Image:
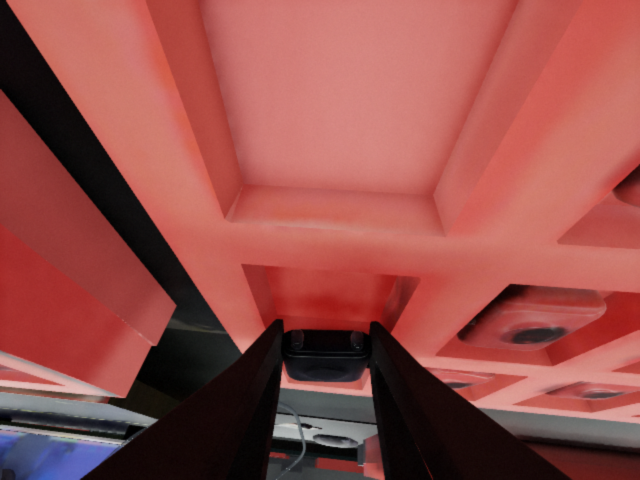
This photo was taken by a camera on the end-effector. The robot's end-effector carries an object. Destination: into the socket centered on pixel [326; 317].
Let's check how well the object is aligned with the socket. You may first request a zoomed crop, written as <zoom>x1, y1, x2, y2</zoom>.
<zoom>160, 100, 540, 480</zoom>
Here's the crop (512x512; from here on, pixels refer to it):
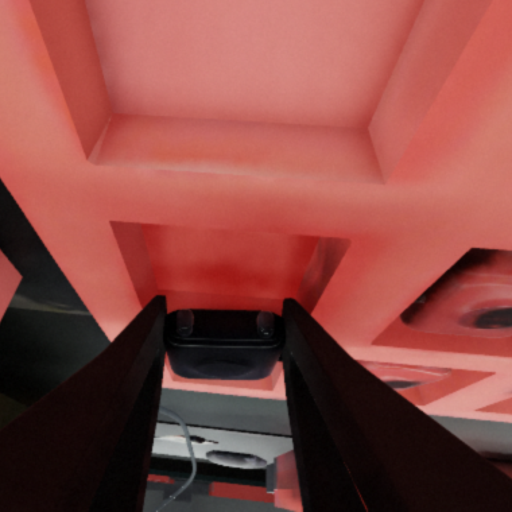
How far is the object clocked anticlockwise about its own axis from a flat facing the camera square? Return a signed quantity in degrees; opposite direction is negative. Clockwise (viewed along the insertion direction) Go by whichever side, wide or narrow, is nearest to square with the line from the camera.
-1
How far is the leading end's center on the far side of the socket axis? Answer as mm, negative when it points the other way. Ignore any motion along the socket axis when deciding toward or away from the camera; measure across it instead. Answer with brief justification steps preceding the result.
Leading end at [223, 334], socket at [224, 292]
Gap along the axis ≈ 1.4 mm
Pushed straight in, it lands at [223, 329]
Its miss has a component of 36.6 px further from the camera
Scale that way ≈ 1.31 px/mm
Offset = 36.6 / 1.31 = 27.9 mm
=> 27.9
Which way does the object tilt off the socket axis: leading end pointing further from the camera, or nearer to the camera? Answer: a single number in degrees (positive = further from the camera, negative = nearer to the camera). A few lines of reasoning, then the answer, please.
Leading end at [223, 334]
10 mm back along its center line: [222, 368]
If it were straight, that would be at [220, 368]
The difference has a component of 0.1 px nearer to the camera
At about 0.88 px/mm, that's 0.1 / 0.88 = 0.1 mm
Its tail end leans asin(0.1 / 10) = 1° that way, so its leading end points further from the camera
=> 1
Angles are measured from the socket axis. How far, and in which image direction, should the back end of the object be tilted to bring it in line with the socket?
4° to the left
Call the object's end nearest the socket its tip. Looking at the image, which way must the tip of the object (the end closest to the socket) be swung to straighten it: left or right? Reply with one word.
right
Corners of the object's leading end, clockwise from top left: [161, 306], [288, 309], [269, 355], [173, 353]
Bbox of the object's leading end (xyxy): [161, 306, 288, 355]
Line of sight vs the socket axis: 66°
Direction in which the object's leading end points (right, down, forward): [0.02, -0.76, 0.65]
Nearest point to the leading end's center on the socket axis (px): [224, 297]
